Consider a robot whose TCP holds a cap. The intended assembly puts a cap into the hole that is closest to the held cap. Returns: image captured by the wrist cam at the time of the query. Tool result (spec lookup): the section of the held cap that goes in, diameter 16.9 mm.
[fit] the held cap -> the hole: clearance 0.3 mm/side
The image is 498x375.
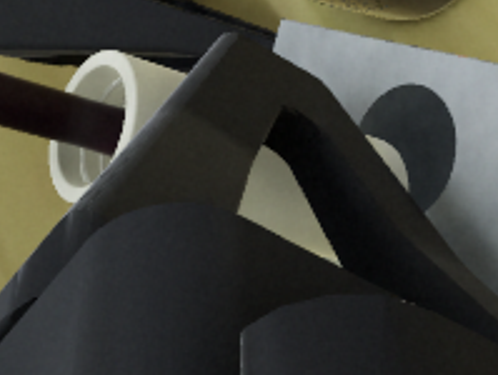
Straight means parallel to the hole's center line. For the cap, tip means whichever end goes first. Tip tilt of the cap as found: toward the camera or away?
As found, the tip is tilted 4° toward the camera.
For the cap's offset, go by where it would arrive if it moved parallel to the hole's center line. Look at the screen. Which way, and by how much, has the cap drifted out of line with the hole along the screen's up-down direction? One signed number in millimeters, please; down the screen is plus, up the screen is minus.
+7 mm
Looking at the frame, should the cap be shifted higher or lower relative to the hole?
Higher
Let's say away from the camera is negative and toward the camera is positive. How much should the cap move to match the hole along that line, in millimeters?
+3 mm
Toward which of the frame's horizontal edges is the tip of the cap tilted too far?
Toward the bottom edge
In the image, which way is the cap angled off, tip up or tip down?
Tip down
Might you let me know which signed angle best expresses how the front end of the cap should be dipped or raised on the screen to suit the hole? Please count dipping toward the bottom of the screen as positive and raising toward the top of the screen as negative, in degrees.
-3°
